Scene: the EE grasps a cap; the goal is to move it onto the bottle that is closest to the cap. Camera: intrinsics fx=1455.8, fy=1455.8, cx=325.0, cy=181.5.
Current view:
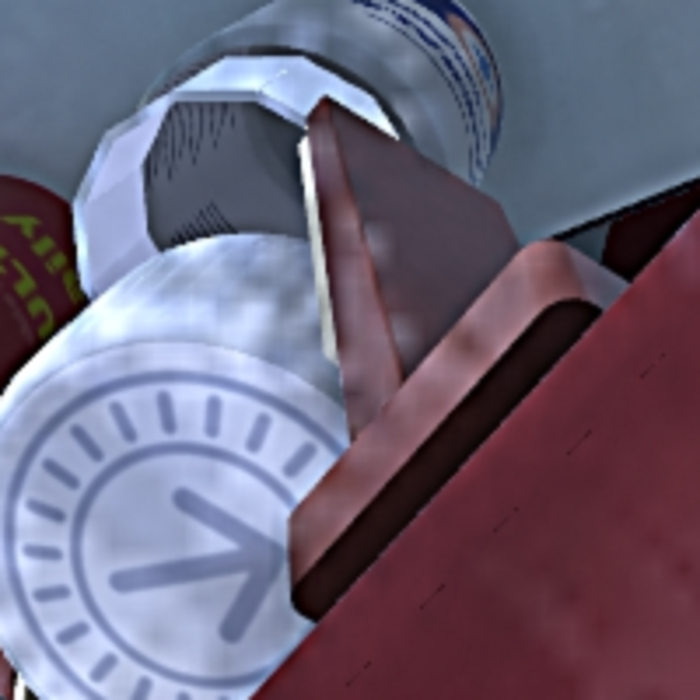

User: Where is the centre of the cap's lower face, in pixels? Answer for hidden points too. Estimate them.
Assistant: (272, 452)

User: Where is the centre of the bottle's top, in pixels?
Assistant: (227, 249)

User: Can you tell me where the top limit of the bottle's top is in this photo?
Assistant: (224, 86)

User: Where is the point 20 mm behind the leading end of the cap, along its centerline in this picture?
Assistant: (210, 547)

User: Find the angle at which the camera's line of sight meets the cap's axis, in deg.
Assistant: 30°

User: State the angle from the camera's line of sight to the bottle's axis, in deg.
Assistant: 26°

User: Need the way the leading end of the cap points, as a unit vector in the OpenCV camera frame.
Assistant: [0.24, -0.25, 0.94]

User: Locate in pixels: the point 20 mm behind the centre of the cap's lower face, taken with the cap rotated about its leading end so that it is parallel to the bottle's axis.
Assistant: (210, 552)

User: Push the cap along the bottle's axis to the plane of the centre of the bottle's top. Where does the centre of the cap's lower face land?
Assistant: (341, 340)

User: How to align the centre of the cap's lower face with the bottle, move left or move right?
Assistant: left

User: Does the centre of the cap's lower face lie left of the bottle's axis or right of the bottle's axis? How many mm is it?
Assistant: right, 14.2 mm

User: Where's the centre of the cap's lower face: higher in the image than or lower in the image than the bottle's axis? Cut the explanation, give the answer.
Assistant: lower

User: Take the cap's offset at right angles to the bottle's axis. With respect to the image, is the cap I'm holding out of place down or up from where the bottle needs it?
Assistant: down
